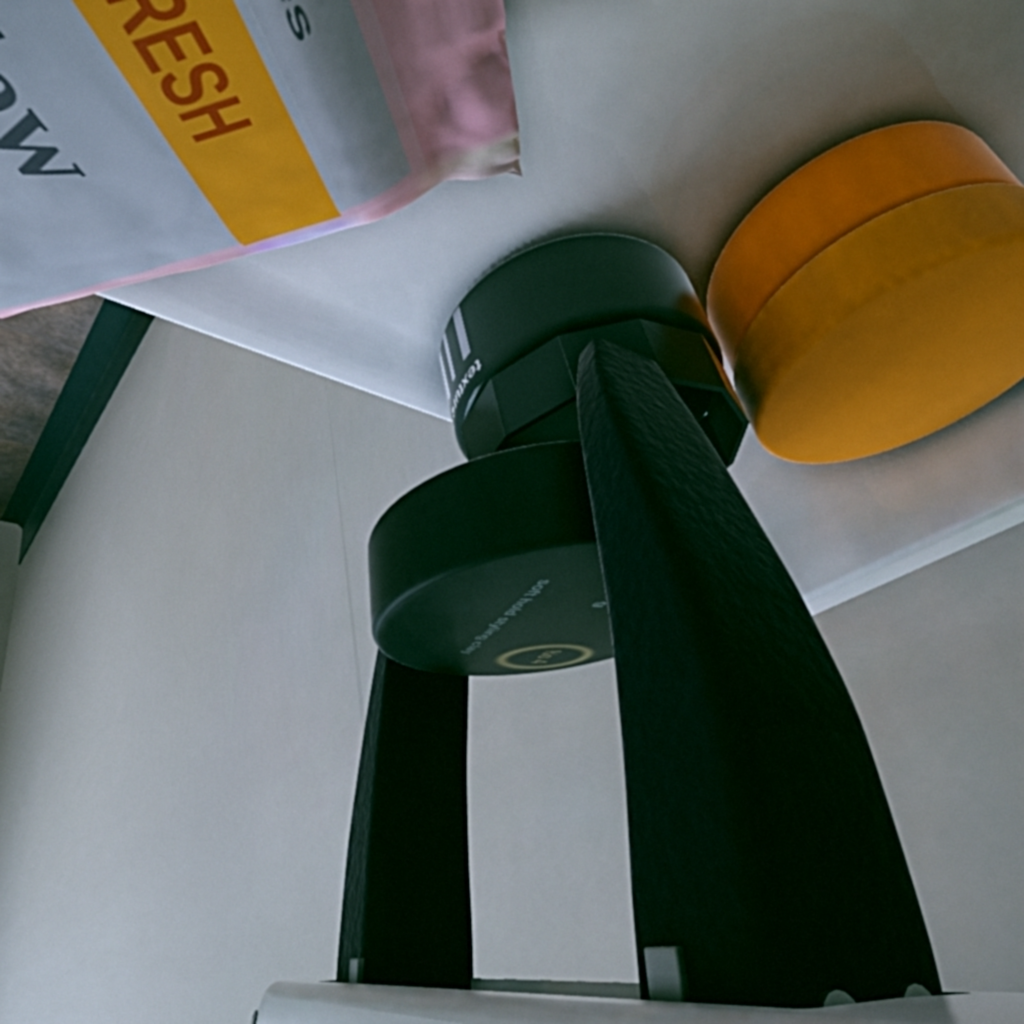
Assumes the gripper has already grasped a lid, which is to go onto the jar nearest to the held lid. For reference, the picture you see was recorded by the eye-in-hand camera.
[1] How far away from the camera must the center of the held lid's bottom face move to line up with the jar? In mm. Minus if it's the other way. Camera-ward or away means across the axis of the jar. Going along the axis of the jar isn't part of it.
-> +9.8

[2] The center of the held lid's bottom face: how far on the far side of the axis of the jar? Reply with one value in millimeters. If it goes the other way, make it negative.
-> -9.8

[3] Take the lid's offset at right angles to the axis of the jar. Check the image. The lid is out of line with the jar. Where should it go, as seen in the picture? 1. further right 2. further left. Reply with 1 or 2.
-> 1

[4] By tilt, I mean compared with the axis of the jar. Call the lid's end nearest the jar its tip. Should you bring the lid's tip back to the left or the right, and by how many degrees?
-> The left, 4°

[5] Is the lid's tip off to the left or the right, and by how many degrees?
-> The right, 4°
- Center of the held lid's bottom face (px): (540, 536)
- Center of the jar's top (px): (610, 472)
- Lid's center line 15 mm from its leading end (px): (552, 601)
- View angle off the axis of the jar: 60°
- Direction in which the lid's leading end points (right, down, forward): [-0.14, -0.87, 0.48]
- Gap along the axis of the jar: 15.6 mm
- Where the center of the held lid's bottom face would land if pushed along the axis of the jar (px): (524, 476)
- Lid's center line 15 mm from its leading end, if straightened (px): (557, 600)
